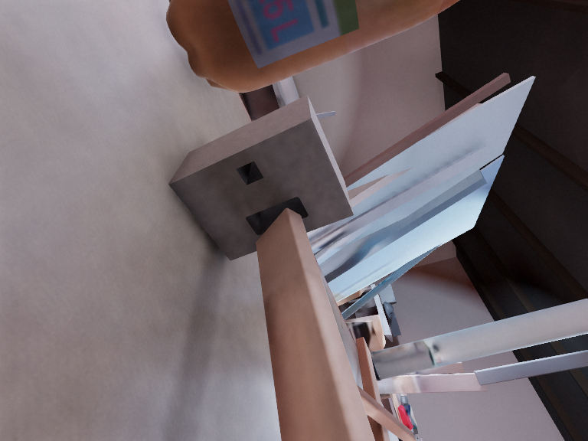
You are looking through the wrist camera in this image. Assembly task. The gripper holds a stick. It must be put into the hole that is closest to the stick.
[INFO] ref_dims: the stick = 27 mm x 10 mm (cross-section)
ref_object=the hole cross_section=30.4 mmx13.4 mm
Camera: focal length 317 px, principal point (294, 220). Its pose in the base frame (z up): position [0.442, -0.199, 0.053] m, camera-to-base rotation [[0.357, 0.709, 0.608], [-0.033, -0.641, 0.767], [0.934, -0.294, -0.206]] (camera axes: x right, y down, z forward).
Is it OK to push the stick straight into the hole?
No. Tilt the stick's back end 10° left, pivoting on its leading end. Turn it 26° clockwise, as seen from its back end. Shift the stick 5.0 mm toward the camera. Then guide it straight in.
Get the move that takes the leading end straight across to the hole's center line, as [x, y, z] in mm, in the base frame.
[-4.9, 0.3, 1.3]
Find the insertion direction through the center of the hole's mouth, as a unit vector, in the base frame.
[0.07, 1.00, 0.00]
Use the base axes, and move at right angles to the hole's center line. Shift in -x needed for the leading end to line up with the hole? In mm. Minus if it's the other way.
4.9
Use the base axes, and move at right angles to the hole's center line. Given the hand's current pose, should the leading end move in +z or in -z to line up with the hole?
+z
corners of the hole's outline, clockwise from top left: (244, 217), (298, 196), (309, 216), (257, 235)
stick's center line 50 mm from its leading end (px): (295, 309)
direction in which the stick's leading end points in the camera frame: [-0.18, -0.60, 0.78]
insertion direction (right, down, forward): [-0.01, -0.59, 0.81]
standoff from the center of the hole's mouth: 4.3 mm
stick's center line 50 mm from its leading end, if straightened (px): (273, 309)
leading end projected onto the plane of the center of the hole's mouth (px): (278, 224)
